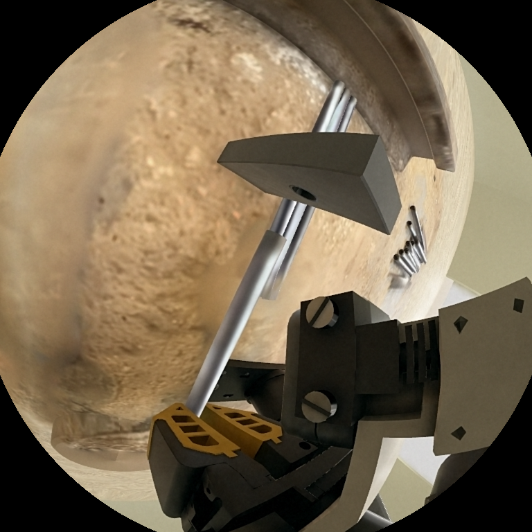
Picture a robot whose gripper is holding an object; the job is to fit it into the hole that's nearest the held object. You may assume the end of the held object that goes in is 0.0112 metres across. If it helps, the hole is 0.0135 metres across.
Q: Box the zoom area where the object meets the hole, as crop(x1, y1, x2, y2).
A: crop(200, 170, 350, 320)
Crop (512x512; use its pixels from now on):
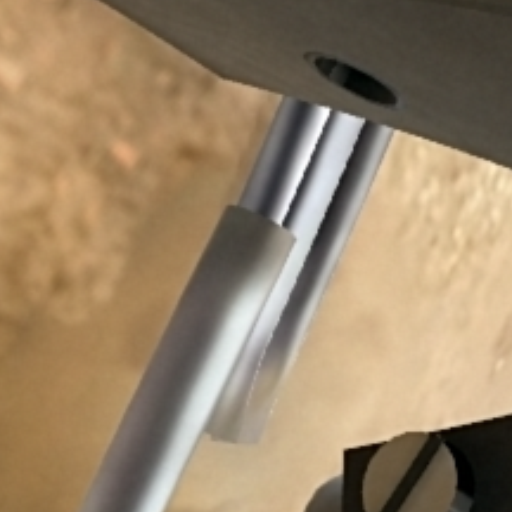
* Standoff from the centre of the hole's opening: 25.0 mm
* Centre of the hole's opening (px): [355, 81]

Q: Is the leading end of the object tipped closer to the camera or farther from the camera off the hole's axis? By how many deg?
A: Farther, 10°

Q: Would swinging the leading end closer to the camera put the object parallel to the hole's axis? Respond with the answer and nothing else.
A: Yes

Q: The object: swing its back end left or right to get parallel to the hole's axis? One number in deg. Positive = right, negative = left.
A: -2

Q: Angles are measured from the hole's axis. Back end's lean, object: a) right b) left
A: a
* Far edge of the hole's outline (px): [350, 90]

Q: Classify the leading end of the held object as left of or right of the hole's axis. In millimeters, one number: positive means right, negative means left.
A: -2.5

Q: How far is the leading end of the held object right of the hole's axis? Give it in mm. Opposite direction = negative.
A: -2.5
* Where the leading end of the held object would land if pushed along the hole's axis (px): [340, 72]
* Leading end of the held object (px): [261, 223]
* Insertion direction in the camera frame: [0.46, -0.87, -0.16]
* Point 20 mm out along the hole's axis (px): [292, 200]
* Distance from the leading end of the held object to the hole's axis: 2.6 mm
